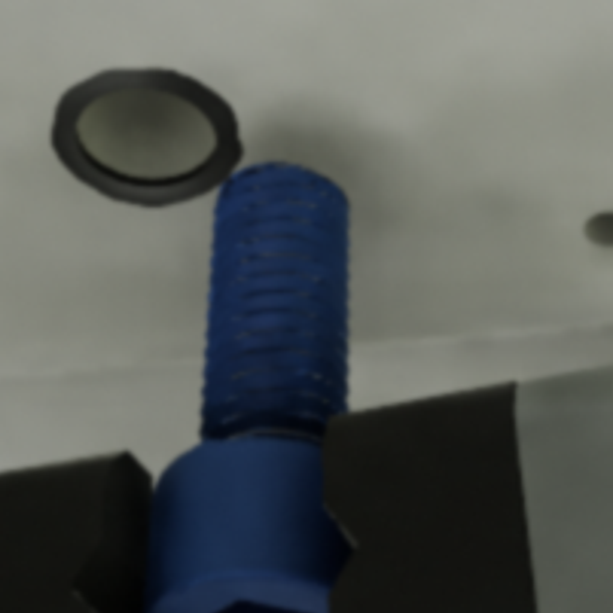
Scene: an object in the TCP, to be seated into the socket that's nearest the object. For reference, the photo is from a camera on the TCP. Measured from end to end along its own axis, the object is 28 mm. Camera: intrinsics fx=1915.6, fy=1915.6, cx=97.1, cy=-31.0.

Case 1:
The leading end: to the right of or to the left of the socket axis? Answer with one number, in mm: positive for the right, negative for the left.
8.8
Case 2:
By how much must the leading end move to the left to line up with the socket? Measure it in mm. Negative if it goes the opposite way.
8.8
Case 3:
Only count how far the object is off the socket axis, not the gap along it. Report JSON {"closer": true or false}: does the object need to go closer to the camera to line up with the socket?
{"closer": false}
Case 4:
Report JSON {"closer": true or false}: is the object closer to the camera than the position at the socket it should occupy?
{"closer": true}
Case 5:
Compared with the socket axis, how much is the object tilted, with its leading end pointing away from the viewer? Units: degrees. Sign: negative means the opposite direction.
-4
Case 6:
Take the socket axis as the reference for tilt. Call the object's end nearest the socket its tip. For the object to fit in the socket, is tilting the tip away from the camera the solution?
Yes
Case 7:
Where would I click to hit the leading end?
[281, 200]
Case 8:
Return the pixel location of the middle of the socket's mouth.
[145, 138]
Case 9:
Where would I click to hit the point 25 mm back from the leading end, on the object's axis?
[268, 582]
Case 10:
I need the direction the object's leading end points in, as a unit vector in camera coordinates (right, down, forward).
[0.10, -0.70, 0.70]
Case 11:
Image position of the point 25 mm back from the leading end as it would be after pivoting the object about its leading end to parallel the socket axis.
[262, 565]
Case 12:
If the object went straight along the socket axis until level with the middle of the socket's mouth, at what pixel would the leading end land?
[286, 121]
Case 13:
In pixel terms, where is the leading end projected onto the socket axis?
[135, 217]
